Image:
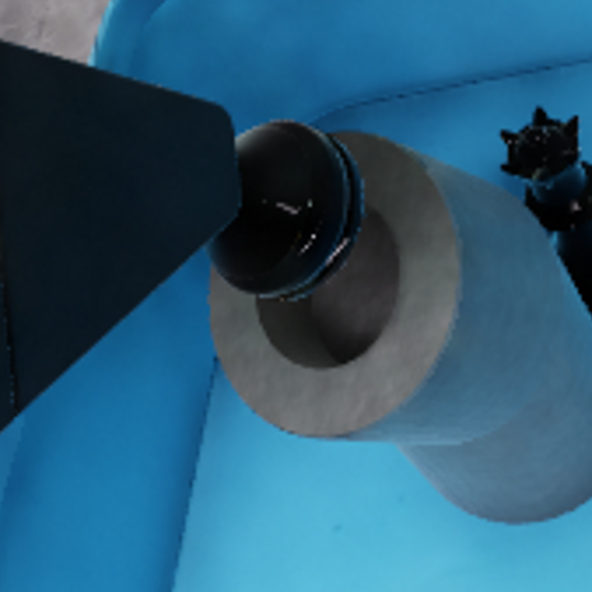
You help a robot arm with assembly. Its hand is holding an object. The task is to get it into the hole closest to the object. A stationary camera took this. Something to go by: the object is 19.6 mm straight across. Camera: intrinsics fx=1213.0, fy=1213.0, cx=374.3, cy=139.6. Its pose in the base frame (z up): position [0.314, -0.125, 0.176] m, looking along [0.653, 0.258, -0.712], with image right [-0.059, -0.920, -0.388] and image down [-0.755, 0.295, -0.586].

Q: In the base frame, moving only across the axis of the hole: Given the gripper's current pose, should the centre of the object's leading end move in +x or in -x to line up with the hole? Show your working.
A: Move down in the image ≈ 6.4 mm, along [-0.78, 0.49, -0.39]
Move away from the camera ≈ 2.3 mm, along [0.54, 0.84, -0.01]
x: 6.4 × -0.78 + 2.3 × 0.54 = -3.8 mm
So: -x
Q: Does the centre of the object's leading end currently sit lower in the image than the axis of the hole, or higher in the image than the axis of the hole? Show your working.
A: Leading end at (300, 215), hole at (324, 279)
Gap along the axis ≈ 10.6 mm
Pushed straight in, it lands at (353, 231)
Its miss has a component of 54.0 px up in the image
Scale that way ≈ 8.38 px/mm
Offset = 54.0 / 8.38 = 6.4 mm
So: higher
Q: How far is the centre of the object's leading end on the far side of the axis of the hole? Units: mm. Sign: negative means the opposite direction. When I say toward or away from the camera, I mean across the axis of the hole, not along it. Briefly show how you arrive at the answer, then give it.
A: Leading end at (300, 215), hole at (324, 279)
Gap along the axis ≈ 10.6 mm
Pushed straight in, it lands at (353, 231)
Its miss has a component of 15.3 px towards the camera
Scale that way ≈ 6.75 px/mm
Offset = 15.3 / 6.75 = 2.3 mm
So: -2.3
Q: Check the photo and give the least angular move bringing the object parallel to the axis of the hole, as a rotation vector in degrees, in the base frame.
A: [6, -4, 3]
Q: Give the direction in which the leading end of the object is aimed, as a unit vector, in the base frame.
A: [0.24, -0.34, -0.91]
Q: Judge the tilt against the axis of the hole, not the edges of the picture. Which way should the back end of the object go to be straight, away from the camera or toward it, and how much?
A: Toward the camera, 8 degrees.
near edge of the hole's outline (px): (396, 300)
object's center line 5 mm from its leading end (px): (269, 206)
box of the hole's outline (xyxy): [255, 193, 400, 369]
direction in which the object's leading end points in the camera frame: [0.65, 0.25, 0.72]
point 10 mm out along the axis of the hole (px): (274, 268)
